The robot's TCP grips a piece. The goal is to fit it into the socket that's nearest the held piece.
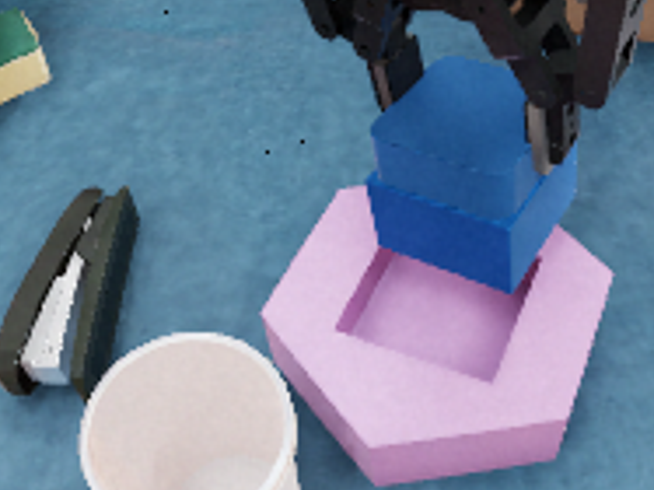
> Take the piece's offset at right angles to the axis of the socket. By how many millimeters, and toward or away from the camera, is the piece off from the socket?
30 mm away from the camera.
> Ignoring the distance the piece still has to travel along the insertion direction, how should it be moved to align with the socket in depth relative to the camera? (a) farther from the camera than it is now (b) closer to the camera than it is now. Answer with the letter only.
b
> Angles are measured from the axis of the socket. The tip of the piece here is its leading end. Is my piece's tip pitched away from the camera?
No.
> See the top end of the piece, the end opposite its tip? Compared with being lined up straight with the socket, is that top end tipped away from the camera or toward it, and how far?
Away from the camera, 3 degrees.
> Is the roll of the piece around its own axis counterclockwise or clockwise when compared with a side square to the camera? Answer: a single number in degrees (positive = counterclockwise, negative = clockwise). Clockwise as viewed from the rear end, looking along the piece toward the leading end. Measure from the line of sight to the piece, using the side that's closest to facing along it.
-31
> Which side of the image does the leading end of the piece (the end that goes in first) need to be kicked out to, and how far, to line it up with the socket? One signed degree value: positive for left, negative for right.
7°
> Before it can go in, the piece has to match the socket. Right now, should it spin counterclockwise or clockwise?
counterclockwise
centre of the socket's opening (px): (441,292)
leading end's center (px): (478,219)
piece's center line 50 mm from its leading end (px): (472,130)
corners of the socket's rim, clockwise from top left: (398,213), (542,257), (492,384), (332,329)
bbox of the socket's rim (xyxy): [332, 213, 542, 384]
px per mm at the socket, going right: 2.3
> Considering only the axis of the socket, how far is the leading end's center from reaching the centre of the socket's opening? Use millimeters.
Hard to tell from this far: about 3 to 38 mm. A closer look would help.
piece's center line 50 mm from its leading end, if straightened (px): (486,134)
